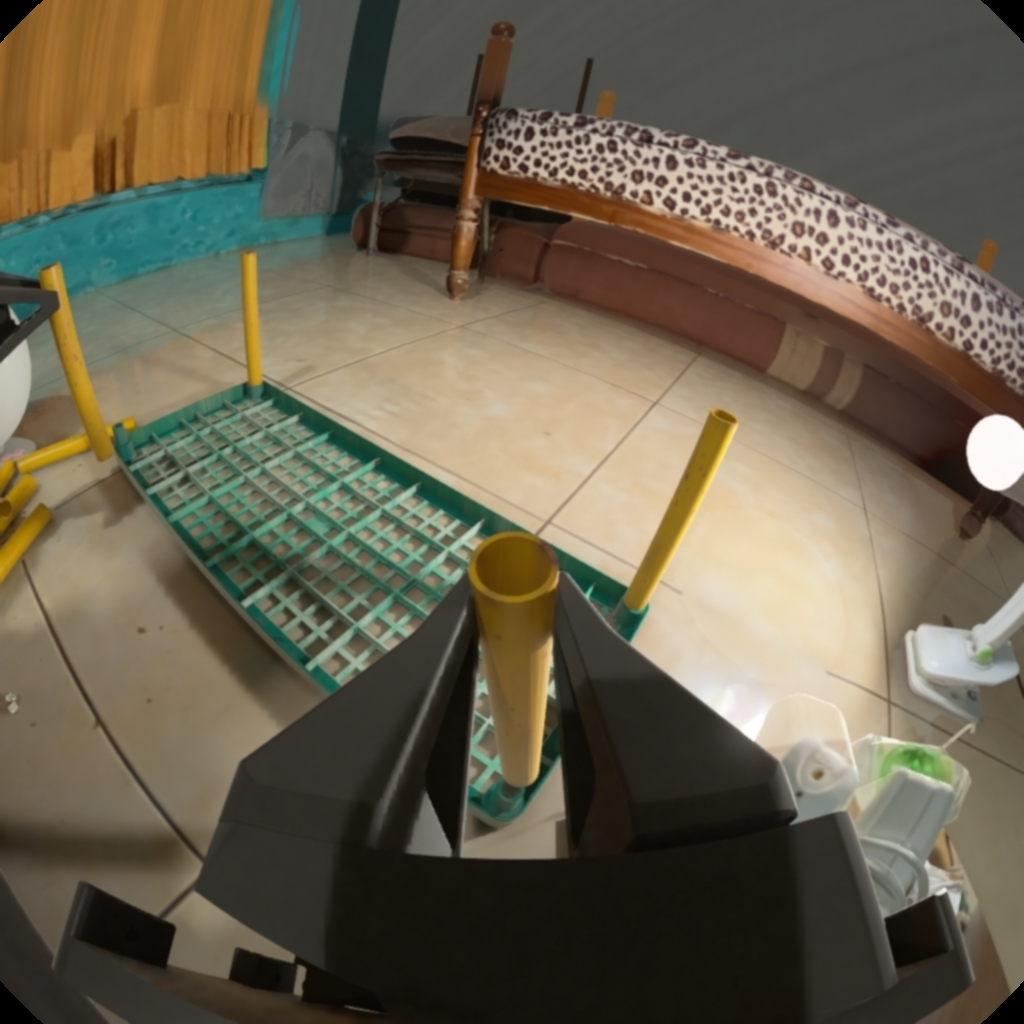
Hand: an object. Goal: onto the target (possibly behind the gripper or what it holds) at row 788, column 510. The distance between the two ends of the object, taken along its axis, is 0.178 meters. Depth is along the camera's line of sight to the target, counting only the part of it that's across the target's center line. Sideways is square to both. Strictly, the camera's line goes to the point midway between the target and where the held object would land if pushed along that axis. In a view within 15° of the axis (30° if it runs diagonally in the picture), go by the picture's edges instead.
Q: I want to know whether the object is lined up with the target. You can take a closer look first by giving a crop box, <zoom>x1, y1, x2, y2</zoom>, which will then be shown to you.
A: <zoom>480, 720, 580, 820</zoom>
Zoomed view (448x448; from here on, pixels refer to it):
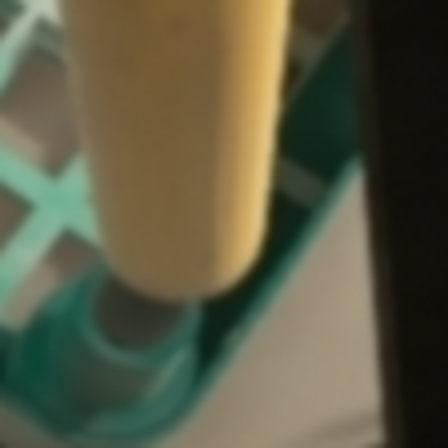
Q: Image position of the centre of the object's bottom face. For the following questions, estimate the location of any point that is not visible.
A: [179, 224]
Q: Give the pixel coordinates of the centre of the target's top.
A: [137, 308]
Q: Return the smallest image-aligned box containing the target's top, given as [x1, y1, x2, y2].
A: [74, 251, 200, 366]
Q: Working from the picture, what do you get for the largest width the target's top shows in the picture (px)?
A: 128 px
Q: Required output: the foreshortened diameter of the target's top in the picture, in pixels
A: 115 px
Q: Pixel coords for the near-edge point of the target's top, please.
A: [106, 358]
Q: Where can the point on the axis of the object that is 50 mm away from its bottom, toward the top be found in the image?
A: [175, 106]
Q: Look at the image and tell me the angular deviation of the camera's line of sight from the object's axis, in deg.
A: 14 degrees
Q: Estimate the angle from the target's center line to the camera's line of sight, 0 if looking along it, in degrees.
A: 20 degrees
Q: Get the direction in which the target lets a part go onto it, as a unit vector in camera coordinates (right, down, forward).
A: [-0.17, 0.76, 0.63]
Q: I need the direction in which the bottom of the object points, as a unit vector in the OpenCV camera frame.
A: [0.02, 0.71, 0.71]
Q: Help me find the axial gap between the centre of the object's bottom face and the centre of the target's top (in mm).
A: 11 mm
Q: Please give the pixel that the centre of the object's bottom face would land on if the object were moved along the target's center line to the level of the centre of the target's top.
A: [161, 253]
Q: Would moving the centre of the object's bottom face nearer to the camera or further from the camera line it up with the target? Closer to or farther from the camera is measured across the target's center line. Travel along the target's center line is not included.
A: Nearer
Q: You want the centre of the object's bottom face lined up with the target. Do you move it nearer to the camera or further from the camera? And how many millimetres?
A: Nearer, 8 mm
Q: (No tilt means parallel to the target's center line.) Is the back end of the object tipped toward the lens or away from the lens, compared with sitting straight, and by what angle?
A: Toward the lens, 10°
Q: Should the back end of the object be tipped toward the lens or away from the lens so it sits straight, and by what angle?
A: Away from the lens, 10°
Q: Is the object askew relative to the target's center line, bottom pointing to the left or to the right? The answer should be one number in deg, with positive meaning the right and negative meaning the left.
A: +7
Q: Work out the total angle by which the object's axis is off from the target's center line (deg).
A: 13 degrees
